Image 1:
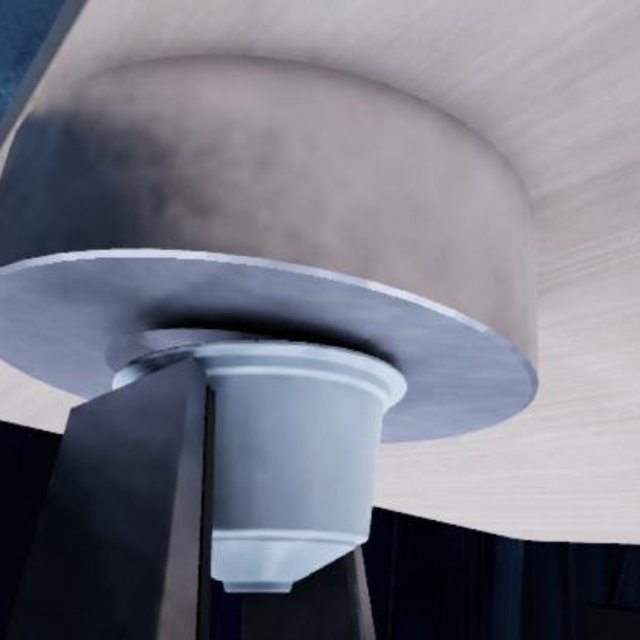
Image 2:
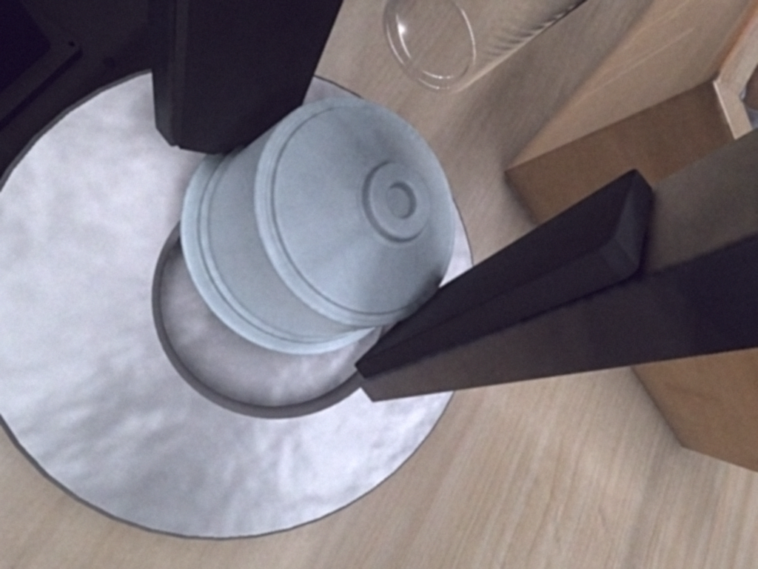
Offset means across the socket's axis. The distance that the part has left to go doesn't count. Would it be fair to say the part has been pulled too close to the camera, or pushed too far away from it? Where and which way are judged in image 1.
pulled
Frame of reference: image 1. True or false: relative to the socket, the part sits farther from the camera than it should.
False
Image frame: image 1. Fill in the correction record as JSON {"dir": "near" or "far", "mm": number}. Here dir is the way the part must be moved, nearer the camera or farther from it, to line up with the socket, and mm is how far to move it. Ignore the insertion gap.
{"dir": "far", "mm": 13.6}
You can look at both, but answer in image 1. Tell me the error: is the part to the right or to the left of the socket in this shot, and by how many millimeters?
To the right, 2.7 millimeters
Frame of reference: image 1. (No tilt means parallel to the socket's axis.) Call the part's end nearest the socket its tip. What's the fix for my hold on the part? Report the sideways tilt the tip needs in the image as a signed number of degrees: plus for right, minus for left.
7°
